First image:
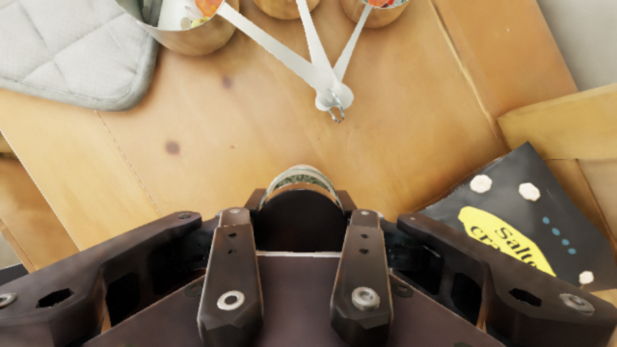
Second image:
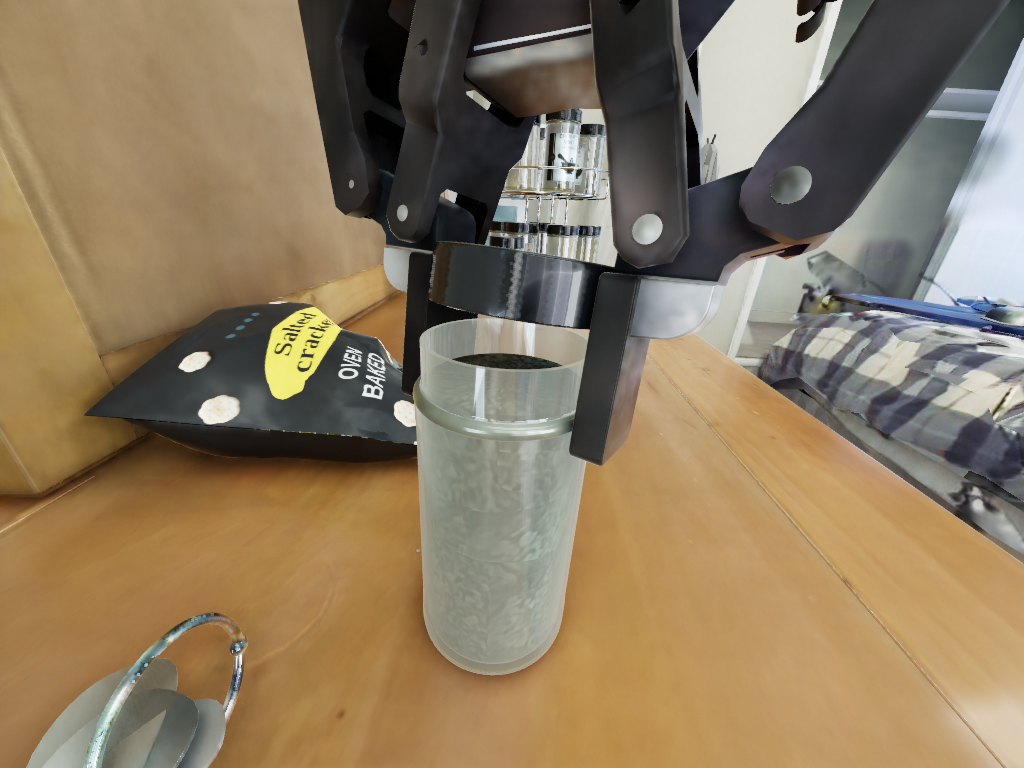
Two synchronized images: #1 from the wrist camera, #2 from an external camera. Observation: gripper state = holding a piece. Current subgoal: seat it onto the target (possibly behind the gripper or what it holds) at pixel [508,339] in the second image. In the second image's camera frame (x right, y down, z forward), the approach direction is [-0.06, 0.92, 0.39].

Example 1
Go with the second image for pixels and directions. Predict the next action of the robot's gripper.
Swing the piece's rear end 5.2° to the left and 7.6° toward the viewer, pivoting on its leading end. Shift the piece 3.1 mm to the left and 5.5 mm toward the viewer. Then slide it straight on.
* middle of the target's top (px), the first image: (300, 208)
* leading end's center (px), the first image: (300, 223)
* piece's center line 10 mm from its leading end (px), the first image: (300, 232)
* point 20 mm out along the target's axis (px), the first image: (300, 218)
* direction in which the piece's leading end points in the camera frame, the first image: [0.00, -0.23, 0.97]
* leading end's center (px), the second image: (523, 311)
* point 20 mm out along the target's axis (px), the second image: (513, 247)
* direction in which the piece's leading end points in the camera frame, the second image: [-0.15, 0.95, 0.27]
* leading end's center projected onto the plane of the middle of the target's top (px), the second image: (522, 333)
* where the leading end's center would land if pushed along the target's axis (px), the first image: (301, 220)

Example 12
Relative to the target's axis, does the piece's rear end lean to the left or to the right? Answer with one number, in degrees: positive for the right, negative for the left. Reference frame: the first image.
-0.7

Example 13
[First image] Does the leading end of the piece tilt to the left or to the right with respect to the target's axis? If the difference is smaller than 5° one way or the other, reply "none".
none
